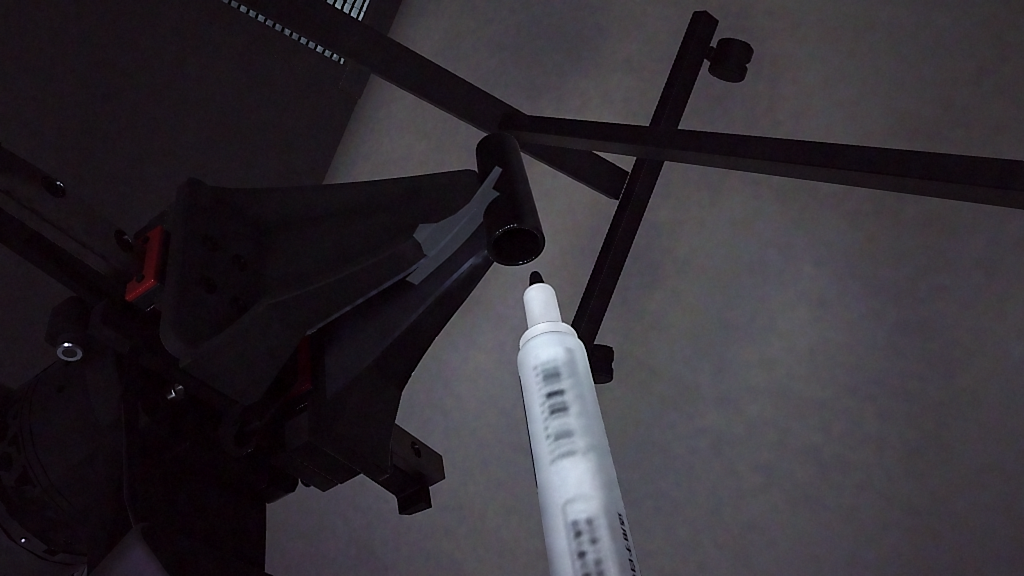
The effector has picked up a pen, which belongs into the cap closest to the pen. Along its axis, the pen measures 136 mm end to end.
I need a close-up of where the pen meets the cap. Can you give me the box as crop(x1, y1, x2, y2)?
crop(440, 190, 630, 380)
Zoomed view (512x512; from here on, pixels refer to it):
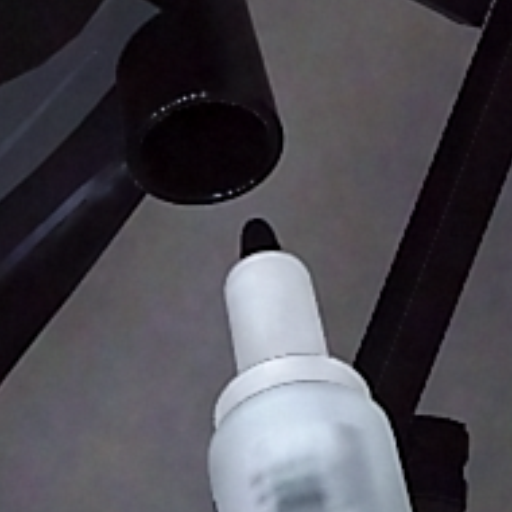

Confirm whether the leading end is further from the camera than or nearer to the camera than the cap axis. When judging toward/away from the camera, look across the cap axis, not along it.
further
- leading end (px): [254, 222]
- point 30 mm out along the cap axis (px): [260, 415]
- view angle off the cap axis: 46°
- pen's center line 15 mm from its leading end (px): [278, 342]
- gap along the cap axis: 7 mm
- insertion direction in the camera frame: [-0.14, -0.74, 0.66]

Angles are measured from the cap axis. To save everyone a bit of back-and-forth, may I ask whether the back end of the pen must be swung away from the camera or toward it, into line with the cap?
Away

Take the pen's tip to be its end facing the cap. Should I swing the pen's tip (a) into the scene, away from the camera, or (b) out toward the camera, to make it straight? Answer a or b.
b
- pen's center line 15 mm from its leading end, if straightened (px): [283, 352]
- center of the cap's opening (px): [205, 152]
